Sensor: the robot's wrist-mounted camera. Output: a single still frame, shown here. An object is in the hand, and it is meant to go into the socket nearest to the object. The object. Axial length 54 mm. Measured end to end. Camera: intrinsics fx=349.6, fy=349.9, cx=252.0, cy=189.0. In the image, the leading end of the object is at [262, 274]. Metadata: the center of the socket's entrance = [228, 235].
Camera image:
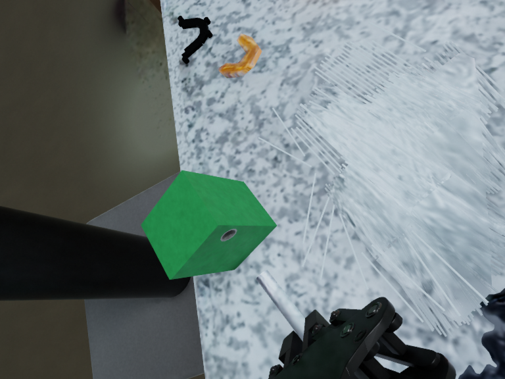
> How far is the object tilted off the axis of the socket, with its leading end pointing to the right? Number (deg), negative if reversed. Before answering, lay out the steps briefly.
Leading end at [262, 274]
30 mm back along its center line: [298, 322]
If it were straight, that would be at [295, 324]
The difference has a component of 3.4 px to the right
At about 2.04 px/mm, that's 3.4 / 2.04 = 1.7 mm
Its tail end leans asin(1.7 / 30) = 3° that way, so its leading end points to the left
Answer: -3
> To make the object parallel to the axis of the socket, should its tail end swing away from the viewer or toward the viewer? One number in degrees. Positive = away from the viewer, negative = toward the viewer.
-2
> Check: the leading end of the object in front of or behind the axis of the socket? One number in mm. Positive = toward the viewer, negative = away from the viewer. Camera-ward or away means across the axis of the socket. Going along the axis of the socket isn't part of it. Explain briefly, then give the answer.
Leading end at [262, 274], socket at [228, 235]
Gap along the axis ≈ 30.8 mm
Pushed straight in, it lands at [232, 231]
Its miss has a component of 1.3 px toward the viewer
Scale that way ≈ 0.71 px/mm
Offset = 1.3 / 0.71 = 1.8 mm
Answer: 1.8
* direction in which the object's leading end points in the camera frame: [-0.59, -0.68, 0.43]
